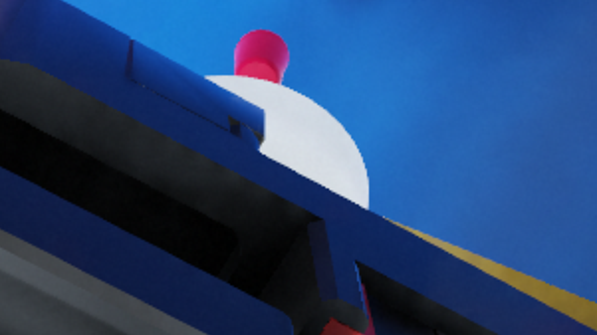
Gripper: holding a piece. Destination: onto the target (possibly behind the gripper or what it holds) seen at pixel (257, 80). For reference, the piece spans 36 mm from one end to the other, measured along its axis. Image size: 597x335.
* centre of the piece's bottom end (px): (235, 184)
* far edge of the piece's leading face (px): (217, 281)
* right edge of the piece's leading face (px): (366, 210)
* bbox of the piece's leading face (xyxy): [106, 74, 368, 284]
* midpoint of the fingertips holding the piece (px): (228, 198)
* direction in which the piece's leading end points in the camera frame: [0.15, -0.51, 0.85]
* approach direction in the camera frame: [0.12, -0.33, 0.94]
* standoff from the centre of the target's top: 38.7 mm
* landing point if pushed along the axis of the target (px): (258, 66)

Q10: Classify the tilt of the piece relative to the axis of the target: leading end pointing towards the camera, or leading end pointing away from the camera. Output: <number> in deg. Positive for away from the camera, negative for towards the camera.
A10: -11

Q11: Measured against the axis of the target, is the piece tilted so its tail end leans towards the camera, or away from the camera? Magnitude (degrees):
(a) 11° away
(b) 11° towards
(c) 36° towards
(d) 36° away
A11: a
